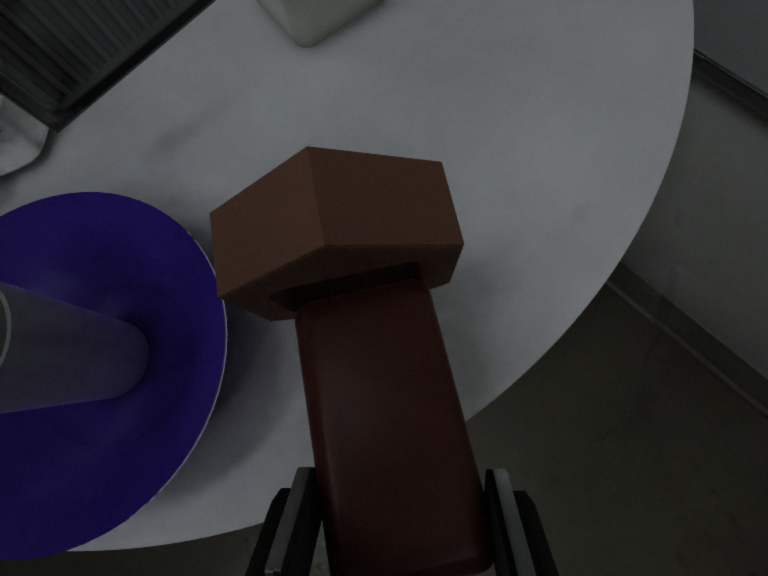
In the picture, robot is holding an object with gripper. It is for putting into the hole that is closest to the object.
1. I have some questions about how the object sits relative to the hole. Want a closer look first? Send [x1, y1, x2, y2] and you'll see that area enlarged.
[130, 106, 600, 576]
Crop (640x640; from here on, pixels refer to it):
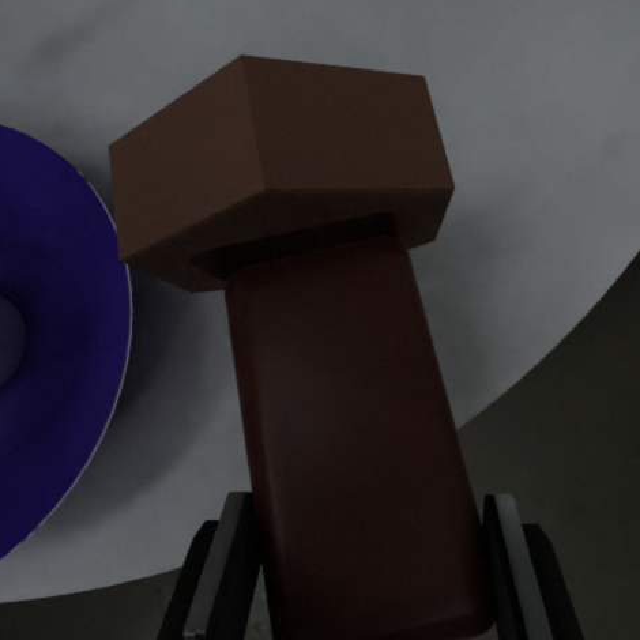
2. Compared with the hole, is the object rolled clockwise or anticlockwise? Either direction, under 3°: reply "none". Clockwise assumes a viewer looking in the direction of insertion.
none
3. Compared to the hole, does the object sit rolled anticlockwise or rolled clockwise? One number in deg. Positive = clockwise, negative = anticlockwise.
-1
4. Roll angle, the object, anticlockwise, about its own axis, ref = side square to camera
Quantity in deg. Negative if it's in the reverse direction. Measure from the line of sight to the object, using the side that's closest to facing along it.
+5
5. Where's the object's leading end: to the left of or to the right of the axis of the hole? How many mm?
Right, 4.1 mm
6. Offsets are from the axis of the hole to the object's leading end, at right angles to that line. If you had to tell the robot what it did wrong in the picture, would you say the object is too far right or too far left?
I'd say it's too far right.
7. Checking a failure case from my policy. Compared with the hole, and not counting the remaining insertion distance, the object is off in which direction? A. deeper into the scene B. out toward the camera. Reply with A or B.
A
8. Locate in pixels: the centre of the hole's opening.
[301, 250]
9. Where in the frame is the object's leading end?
[317, 261]
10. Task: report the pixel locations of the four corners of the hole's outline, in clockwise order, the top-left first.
[179, 256], [402, 207], [397, 245], [224, 283]
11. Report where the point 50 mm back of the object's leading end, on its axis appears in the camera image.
[351, 428]
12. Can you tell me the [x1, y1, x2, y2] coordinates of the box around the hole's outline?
[179, 207, 402, 283]
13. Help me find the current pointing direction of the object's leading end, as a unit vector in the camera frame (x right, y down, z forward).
[-0.20, -0.93, 0.31]
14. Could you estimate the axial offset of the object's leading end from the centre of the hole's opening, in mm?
3.0 mm
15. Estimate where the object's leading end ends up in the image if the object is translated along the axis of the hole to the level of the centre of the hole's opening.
[315, 252]
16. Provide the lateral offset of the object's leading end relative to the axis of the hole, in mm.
7.2 mm
